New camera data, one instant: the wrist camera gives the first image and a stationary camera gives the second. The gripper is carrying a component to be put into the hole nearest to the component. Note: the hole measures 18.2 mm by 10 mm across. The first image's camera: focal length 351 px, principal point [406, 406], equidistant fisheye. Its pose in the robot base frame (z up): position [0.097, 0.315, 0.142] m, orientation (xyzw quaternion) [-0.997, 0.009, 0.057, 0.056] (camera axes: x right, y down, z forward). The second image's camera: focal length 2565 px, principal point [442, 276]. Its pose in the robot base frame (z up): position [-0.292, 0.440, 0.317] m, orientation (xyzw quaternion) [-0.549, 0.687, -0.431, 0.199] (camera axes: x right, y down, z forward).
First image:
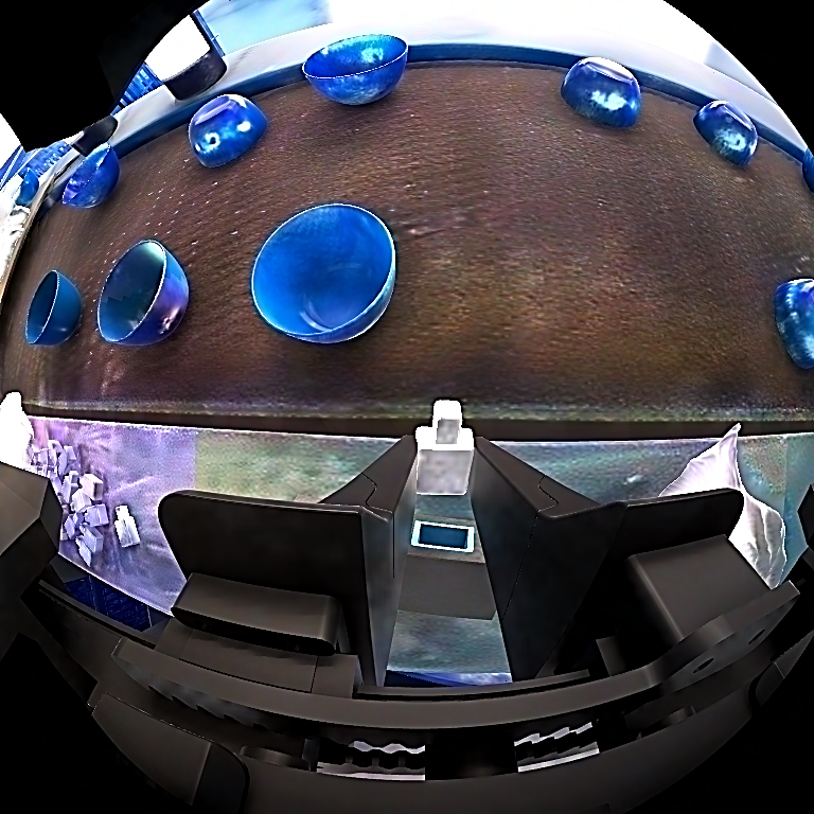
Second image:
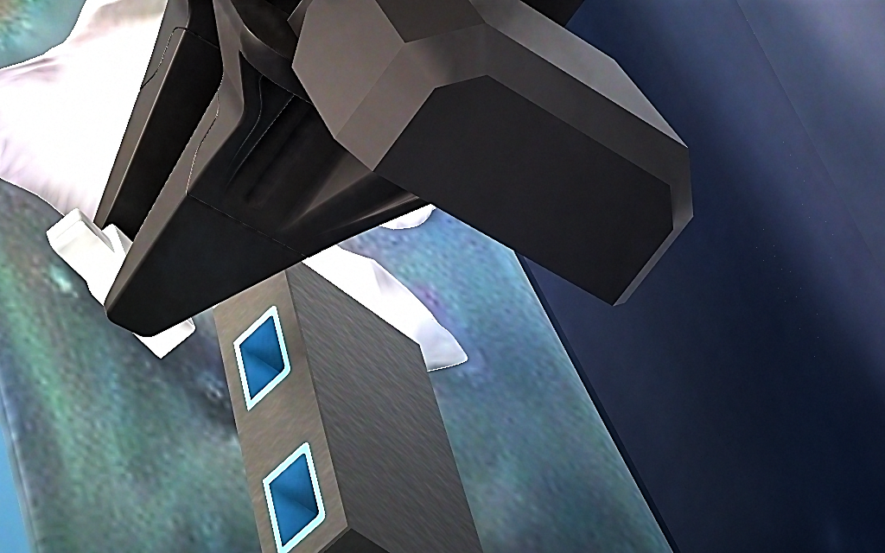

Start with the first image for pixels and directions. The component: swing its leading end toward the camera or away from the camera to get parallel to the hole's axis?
toward
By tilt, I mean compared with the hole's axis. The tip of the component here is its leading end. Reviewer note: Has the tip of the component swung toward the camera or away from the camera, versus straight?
The tip has swung 9° away from the camera.
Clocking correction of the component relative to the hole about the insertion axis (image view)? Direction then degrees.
CW 7 deg
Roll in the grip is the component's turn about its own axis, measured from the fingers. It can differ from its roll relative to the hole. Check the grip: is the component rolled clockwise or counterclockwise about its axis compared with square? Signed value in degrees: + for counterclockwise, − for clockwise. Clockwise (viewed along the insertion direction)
-1
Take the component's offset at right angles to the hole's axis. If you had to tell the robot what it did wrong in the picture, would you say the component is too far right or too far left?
I'd say it's too far left.
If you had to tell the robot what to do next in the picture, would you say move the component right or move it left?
I'd say move it right.
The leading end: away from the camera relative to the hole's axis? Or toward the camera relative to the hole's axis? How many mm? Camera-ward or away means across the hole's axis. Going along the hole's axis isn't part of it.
3.1 mm away
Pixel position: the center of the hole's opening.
[443, 536]
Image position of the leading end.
[439, 485]
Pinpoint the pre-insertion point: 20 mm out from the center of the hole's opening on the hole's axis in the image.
[449, 497]
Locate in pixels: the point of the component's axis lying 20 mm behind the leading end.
[445, 441]
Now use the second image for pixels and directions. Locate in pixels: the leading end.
[171, 323]
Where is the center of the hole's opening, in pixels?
[261, 356]
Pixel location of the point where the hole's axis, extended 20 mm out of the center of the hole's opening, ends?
[188, 307]
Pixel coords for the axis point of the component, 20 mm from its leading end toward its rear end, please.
[106, 261]
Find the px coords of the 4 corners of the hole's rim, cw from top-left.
[238, 345], [272, 313], [285, 368], [250, 400]
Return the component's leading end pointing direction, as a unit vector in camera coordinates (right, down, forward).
[0.56, 0.60, 0.57]
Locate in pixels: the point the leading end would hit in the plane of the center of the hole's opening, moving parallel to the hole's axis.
[253, 377]
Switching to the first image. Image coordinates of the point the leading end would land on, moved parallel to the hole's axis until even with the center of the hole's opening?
[434, 528]
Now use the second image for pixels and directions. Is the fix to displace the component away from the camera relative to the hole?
Yes
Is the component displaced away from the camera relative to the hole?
No
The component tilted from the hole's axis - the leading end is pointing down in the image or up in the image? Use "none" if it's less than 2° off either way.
down
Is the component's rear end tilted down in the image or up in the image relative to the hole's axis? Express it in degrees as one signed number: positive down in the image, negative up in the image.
-8
